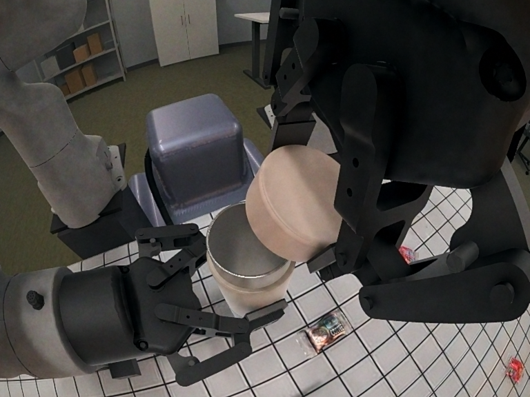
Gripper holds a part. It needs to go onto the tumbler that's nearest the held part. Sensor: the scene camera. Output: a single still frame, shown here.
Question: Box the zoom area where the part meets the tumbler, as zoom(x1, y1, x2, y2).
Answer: zoom(130, 60, 420, 350)
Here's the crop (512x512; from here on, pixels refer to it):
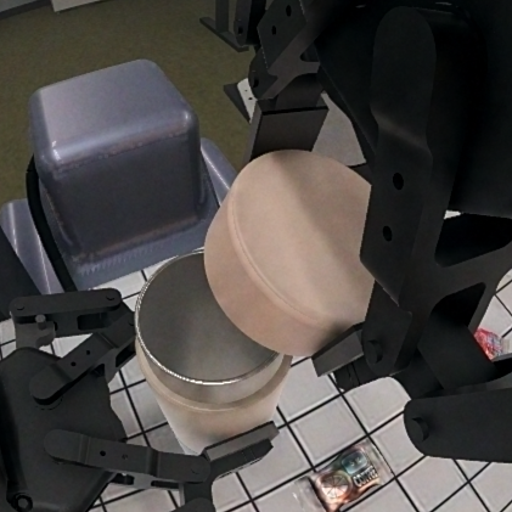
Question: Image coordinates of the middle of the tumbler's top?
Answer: (212, 309)
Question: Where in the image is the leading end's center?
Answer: (292, 267)
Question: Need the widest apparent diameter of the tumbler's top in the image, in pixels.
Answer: 159 px
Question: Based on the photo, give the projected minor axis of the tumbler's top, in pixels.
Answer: 137 px
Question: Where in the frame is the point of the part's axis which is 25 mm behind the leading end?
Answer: (329, 229)
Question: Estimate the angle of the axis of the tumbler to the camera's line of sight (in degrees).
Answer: 30°
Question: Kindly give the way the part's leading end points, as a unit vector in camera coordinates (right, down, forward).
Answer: [-0.34, 0.49, 0.80]
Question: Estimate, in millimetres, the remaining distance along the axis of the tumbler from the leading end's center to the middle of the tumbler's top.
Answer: 12.0 mm
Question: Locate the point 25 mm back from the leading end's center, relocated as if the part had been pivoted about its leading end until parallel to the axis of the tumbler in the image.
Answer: (302, 218)
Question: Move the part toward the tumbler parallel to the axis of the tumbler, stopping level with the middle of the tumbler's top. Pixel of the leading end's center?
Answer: (288, 286)
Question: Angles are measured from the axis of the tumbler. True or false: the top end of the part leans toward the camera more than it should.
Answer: True
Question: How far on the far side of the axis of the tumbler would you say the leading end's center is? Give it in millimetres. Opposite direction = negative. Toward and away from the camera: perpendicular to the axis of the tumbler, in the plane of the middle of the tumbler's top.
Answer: +12.4
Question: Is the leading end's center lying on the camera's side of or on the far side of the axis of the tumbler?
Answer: far side
